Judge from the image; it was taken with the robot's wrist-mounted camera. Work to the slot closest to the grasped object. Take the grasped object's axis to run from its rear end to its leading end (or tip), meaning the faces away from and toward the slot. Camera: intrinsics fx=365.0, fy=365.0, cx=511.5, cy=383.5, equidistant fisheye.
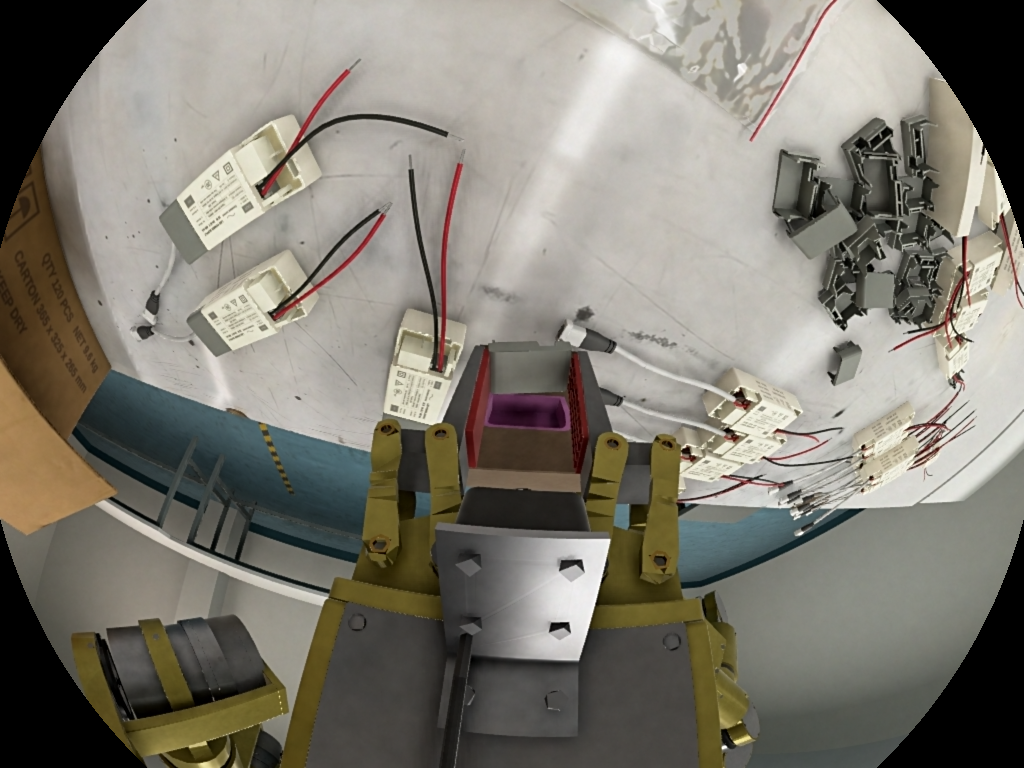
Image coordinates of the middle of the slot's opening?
(526, 410)
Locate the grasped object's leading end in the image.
(527, 383)
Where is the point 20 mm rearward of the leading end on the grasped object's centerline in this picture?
(529, 350)
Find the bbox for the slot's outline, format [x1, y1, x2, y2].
[486, 394, 565, 428]
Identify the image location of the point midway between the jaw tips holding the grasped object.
(530, 370)
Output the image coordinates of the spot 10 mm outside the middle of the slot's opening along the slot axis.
(528, 399)
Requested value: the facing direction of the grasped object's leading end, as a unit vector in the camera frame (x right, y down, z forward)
[-0.02, 0.81, 0.59]
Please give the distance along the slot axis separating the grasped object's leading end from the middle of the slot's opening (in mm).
23 mm
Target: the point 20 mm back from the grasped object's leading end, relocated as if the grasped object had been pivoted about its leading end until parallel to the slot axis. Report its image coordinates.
(531, 355)
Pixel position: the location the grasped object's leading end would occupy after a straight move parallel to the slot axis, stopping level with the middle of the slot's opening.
(523, 410)
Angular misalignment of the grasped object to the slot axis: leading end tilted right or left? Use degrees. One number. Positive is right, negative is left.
5
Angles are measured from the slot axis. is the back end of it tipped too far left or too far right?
left
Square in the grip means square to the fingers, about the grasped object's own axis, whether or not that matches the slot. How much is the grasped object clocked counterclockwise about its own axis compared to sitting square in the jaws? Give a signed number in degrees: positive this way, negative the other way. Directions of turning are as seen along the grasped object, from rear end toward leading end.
8
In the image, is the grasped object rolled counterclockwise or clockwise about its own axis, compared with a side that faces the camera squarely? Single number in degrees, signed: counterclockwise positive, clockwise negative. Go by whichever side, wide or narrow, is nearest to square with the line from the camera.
8
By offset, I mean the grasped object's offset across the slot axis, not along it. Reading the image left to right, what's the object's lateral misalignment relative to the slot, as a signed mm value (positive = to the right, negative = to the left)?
-2 mm
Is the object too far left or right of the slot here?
left
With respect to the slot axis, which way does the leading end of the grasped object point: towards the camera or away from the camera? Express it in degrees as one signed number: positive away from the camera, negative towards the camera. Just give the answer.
-11
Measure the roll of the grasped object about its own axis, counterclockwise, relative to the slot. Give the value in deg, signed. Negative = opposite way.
5
